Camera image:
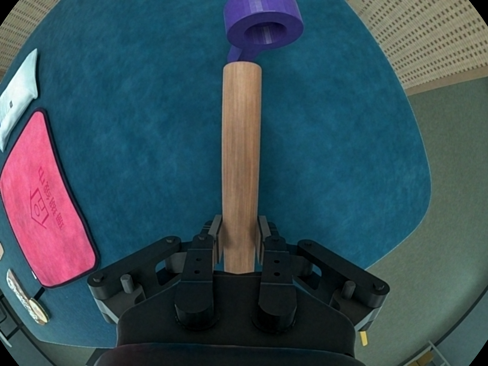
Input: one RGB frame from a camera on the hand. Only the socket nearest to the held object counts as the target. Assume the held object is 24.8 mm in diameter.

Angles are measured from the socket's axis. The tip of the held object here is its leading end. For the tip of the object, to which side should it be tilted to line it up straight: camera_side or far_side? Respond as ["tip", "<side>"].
["tip", "far_side"]
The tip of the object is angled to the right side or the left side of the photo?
It is angled to the right side.
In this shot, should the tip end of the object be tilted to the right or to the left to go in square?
It should be tilted to the left.
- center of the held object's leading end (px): (242, 66)
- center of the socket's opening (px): (265, 33)
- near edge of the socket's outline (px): (265, 21)
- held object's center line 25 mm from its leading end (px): (241, 102)
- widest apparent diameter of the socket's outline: 44 px
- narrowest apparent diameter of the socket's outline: 22 px
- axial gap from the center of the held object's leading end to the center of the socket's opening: 23.5 mm
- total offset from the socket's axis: 18.9 mm
